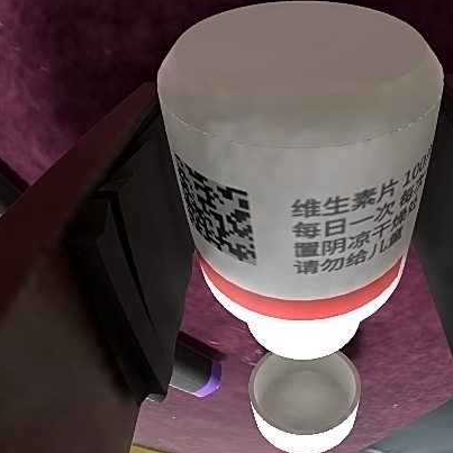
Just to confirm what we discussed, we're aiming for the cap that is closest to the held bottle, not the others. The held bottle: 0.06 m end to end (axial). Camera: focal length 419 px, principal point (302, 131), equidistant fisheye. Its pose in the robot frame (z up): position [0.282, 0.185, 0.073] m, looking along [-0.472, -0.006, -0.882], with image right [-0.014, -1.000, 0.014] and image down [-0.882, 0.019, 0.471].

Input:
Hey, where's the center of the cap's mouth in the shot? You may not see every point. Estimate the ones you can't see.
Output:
(304, 385)

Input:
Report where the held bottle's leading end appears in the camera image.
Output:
(303, 308)

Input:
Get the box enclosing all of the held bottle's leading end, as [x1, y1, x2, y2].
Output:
[245, 263, 361, 359]

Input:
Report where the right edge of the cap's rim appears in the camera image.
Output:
(356, 383)

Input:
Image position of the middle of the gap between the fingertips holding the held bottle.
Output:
(303, 157)

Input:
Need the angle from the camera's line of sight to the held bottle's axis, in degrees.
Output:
32

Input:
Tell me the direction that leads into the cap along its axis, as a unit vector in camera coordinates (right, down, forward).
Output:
[0.01, 0.88, 0.47]

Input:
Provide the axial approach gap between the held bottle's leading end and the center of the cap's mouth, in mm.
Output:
33.9

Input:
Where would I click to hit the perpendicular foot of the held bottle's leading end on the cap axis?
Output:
(303, 314)

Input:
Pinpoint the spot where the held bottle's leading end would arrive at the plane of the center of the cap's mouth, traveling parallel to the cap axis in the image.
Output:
(305, 380)

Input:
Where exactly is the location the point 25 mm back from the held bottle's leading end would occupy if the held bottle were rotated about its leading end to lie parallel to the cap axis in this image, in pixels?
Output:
(301, 221)

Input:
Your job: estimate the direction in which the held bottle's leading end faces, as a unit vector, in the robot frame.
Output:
[-0.99, 0.00, -0.10]

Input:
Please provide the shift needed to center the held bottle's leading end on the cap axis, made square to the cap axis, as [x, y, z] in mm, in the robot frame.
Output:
[0.0, 0.1, 1.7]

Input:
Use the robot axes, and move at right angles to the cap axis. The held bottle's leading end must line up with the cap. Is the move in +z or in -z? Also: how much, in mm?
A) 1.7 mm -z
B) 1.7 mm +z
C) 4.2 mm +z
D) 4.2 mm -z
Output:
B

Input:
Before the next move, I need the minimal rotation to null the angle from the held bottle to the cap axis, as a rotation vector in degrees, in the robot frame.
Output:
[0, 6, 0]

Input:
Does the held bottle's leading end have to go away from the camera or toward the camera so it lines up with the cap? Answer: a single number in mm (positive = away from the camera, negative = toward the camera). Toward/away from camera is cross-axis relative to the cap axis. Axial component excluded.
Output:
-1.7

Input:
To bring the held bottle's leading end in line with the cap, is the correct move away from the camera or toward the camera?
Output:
Toward

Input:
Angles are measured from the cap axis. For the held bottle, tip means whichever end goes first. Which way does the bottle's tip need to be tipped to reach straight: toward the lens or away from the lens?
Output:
Toward the lens, by 6°.

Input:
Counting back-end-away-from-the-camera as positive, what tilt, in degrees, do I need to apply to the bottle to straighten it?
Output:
6 degrees
